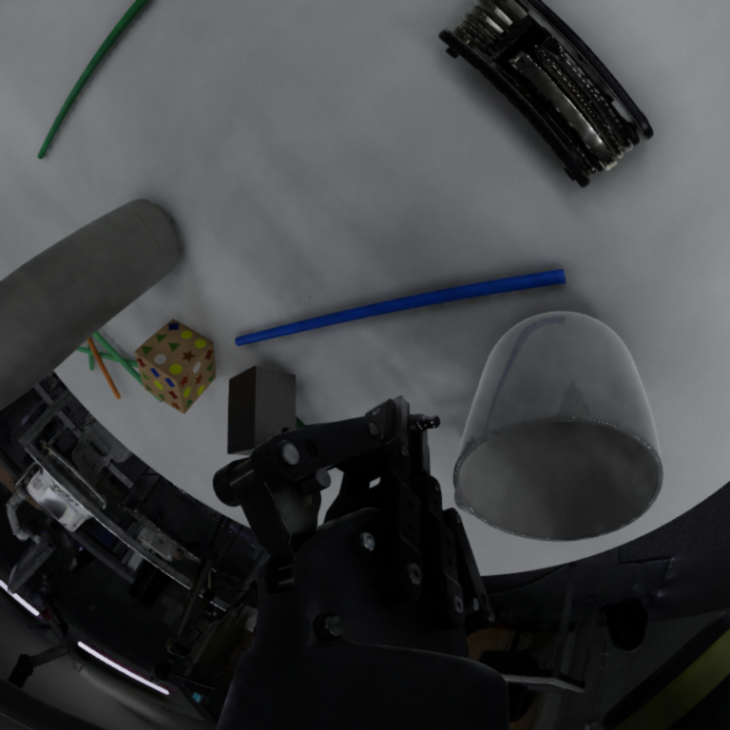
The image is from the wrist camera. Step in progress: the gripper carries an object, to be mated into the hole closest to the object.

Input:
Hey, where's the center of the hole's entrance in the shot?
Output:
(286, 433)
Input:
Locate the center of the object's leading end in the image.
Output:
(298, 430)
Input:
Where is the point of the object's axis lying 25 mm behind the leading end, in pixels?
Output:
(315, 429)
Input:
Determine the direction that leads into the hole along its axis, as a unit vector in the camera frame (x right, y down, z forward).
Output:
[-0.73, 0.27, 0.63]
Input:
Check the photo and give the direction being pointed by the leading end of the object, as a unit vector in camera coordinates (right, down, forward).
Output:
[-0.59, 0.17, 0.79]
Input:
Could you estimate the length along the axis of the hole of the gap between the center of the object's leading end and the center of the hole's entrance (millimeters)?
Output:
18.3
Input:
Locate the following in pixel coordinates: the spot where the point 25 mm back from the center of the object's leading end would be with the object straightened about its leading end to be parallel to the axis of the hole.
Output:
(320, 425)
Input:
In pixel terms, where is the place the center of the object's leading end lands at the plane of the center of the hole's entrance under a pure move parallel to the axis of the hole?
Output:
(284, 433)
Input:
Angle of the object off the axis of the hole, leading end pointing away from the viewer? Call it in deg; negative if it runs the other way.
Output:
12.6
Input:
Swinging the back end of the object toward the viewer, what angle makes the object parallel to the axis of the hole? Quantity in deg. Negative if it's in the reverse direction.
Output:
-12.6
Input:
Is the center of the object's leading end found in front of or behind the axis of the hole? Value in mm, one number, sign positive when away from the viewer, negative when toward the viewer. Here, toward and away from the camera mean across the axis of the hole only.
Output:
-2.0
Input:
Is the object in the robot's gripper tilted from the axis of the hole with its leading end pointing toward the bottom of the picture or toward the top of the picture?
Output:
up
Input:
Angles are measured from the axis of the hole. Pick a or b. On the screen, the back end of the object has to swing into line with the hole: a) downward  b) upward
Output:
b
